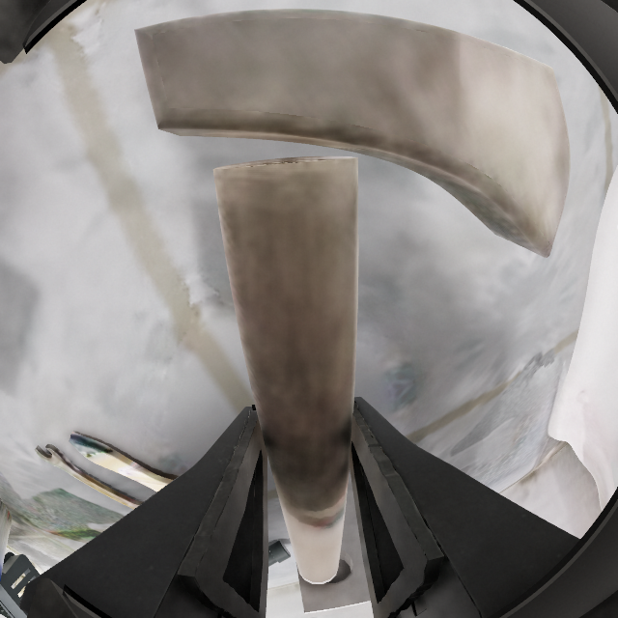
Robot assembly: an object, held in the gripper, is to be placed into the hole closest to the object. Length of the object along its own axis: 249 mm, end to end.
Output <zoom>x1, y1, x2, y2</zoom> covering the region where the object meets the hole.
<zoom>250, 490, 360, 600</zoom>
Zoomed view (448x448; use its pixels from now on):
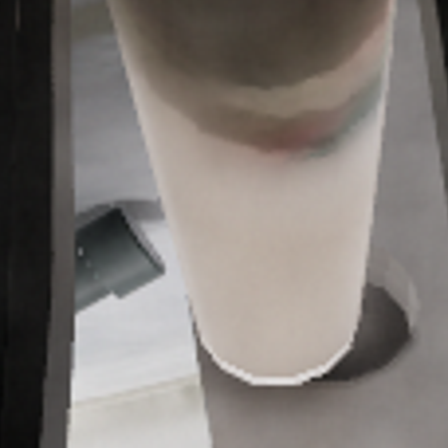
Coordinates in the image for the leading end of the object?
(277, 315)
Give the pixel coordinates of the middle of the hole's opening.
(333, 308)
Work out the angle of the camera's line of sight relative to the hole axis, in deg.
15°
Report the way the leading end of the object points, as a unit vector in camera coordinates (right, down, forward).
[0.07, 0.87, 0.48]
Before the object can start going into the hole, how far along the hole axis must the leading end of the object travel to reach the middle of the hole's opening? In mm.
Can't tell exactly at this size: roughly 0 to 22 mm. A closer look would settle it.
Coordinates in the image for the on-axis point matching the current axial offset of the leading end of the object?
(333, 307)
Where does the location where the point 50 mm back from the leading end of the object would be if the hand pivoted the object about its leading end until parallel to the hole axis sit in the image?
(262, 223)
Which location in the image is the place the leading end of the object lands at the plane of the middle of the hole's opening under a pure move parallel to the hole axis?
(278, 317)
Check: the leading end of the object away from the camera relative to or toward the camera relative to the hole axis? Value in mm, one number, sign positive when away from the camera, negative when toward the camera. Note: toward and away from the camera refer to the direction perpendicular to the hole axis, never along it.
-0.7
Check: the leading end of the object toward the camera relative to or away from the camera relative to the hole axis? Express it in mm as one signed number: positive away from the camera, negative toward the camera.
-0.7
